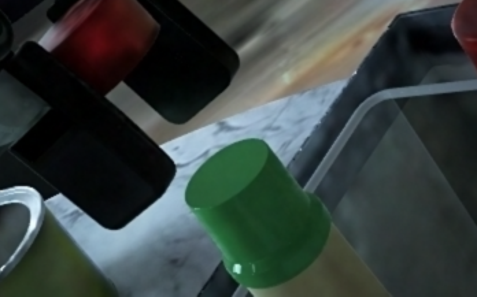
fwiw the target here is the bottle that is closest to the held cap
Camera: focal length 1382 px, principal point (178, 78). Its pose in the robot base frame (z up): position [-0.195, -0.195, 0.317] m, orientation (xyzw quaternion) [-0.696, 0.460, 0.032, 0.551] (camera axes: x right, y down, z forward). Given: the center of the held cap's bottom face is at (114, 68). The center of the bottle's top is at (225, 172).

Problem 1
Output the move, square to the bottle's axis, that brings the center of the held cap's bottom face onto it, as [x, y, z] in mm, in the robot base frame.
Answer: [9.1, 5.9, 0.0]

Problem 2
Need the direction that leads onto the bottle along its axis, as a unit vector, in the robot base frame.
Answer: [0.00, 0.00, -1.00]

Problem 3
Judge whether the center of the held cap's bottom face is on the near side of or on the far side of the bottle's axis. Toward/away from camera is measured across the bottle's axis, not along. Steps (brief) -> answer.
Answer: Bottom at (114, 68), bottle at (225, 172)
Gap along the axis ≈ 37.7 mm
Pushed straight on, it lands at (219, 204)
Its miss has a component of 21.4 px to the near side
Scale that way ≈ 2.24 px/mm
Offset = 21.4 / 2.24 = 9.6 mm
Answer: Near side

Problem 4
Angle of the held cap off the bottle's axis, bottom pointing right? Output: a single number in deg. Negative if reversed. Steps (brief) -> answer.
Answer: Bottom at (114, 68)
10 mm back along its center line: (78, 33)
If it were straight, that would be at (84, 30)
The difference has a component of 6.6 px left
At about 5.21 px/mm, that's 6.6 / 5.21 = 1.3 mm
Its tail end leans asin(1.3 / 10) = 7° that way, so its bottom points right
Answer: +7

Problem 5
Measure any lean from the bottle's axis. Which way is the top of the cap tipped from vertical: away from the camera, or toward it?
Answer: away

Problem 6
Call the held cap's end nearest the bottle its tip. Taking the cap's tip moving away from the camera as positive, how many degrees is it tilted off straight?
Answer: -9°

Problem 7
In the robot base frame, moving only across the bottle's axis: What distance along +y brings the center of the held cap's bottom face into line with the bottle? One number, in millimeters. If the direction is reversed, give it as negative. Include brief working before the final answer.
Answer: Move right ≈ 5.1 mm, along [0.88, -0.48, 0.00]
Move to the far side ≈ 9.5 mm, along [0.48, 0.88, 0.00]
y: 5.1 × -0.48 + 9.5 × 0.88 = 5.9 mm
Answer: +5.9

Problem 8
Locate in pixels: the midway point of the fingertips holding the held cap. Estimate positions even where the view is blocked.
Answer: (180, 145)

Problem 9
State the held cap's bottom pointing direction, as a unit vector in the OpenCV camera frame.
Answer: [0.68, 0.69, 0.25]
